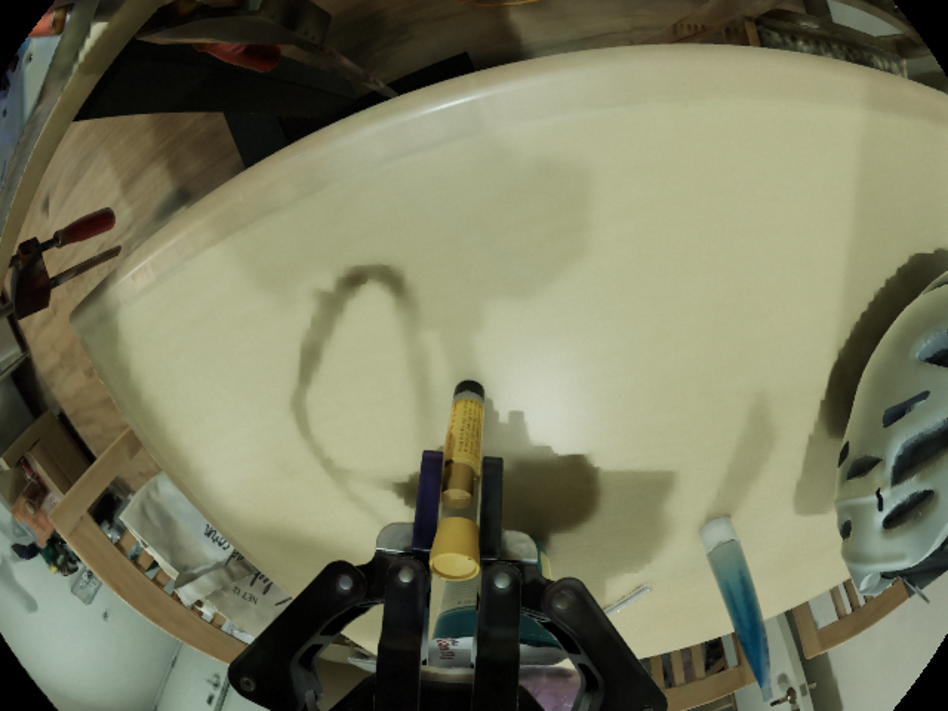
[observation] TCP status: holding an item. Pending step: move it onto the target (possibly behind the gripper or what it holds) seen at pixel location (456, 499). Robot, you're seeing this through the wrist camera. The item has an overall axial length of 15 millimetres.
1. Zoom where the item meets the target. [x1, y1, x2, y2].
[380, 450, 530, 600]
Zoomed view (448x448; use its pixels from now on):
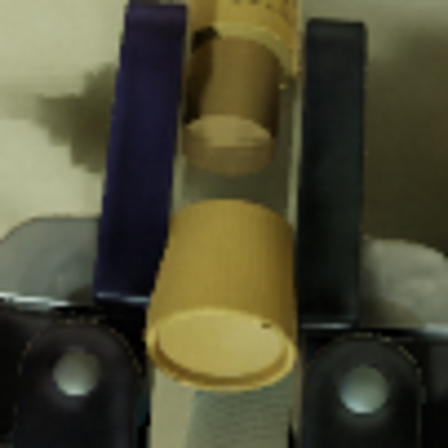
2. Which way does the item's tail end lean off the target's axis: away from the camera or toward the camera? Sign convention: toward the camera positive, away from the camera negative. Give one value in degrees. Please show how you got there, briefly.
If it were straight, the item would be seen about 57° from end-on
It's seen about 50° from end-on
Its tail end leans 57 - 50 = 7° toward the camera, so its leading end points away from the camera
Final answer: 7
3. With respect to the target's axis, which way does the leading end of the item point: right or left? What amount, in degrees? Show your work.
Leading end at (229, 242)
10 mm back along its center line: (223, 313)
If it were straight, that would be at (220, 319)
The difference has a component of 2.0 px right
At about 9.69 px/mm, that's 2.0 / 9.69 = 0.2 mm
Its tail end leans asin(0.2 / 10) = 1° that way, so its leading end points left
Final answer: left, 1°
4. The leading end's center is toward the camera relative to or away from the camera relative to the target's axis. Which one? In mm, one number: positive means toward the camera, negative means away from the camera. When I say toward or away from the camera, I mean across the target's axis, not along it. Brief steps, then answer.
Leading end at (229, 242), target at (226, 146)
Gap along the axis ≈ 13.4 mm
Pushed straight on, it lands at (240, 149)
Its miss has a component of 1.0 px away from the camera
Scale that way ≈ 5.09 px/mm
Offset = 1.0 / 5.09 = 0.2 mm
Final answer: -0.2
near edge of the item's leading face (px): (234, 197)
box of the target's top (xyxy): [177, 116, 275, 174]
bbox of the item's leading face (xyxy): [159, 197, 299, 283]
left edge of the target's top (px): (177, 140)
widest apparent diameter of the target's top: 99 px
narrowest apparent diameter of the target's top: 59 px
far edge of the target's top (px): (223, 175)
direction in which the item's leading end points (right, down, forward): [0.03, -0.40, 0.92]
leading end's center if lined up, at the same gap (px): (214, 239)
